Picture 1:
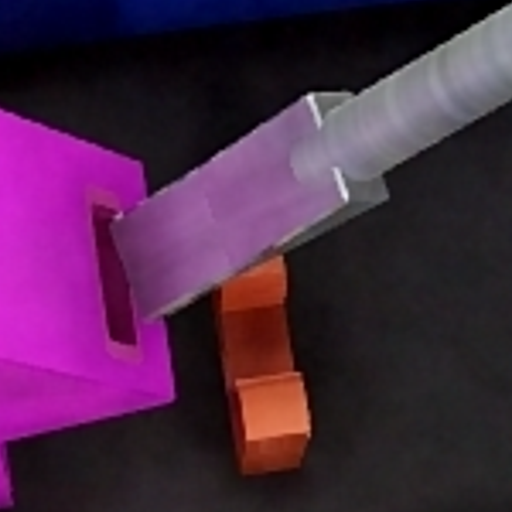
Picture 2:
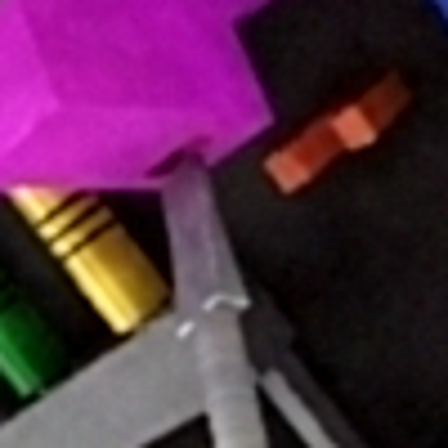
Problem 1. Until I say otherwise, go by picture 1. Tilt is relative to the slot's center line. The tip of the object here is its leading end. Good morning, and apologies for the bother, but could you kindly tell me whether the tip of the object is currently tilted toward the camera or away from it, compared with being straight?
Away

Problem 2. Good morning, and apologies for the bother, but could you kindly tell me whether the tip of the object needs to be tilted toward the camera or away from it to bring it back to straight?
Toward

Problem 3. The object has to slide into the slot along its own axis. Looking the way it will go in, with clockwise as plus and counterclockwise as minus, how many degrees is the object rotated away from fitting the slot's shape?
-7°

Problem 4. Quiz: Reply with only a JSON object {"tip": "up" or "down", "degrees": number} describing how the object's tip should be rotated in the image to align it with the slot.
{"tip": "up", "degrees": 12}

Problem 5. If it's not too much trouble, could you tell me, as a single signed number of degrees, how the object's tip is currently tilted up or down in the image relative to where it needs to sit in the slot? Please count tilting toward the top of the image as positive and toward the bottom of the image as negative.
-12°
